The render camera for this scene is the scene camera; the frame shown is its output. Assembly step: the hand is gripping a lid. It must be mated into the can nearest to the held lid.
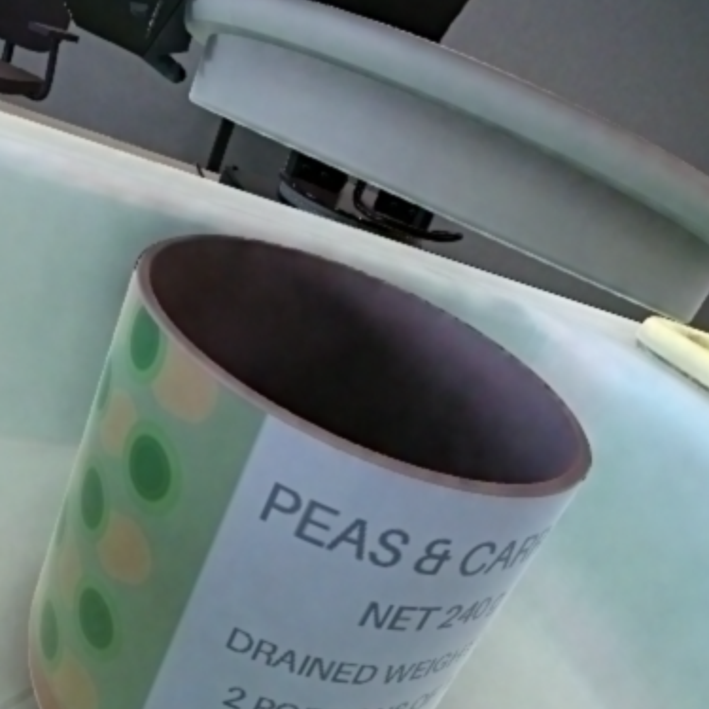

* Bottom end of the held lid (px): [428, 209]
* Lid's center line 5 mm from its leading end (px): [447, 169]
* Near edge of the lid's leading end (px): [430, 207]
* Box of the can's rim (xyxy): [151, 237, 579, 482]
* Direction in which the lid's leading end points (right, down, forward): [-0.40, 0.89, 0.22]
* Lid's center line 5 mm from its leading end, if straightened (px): [447, 168]
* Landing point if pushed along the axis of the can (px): [365, 345]

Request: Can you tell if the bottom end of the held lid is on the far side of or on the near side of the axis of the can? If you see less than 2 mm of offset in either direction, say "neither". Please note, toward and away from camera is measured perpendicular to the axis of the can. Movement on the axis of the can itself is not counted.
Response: Near side

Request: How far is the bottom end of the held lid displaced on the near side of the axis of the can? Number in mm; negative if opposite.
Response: 5.6

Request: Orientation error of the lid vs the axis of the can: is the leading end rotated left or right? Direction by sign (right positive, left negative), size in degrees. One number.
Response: -0.4

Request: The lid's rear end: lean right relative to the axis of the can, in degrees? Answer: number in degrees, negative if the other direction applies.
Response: 0.4

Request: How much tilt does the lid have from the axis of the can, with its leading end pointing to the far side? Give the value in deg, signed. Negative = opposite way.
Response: -6.0
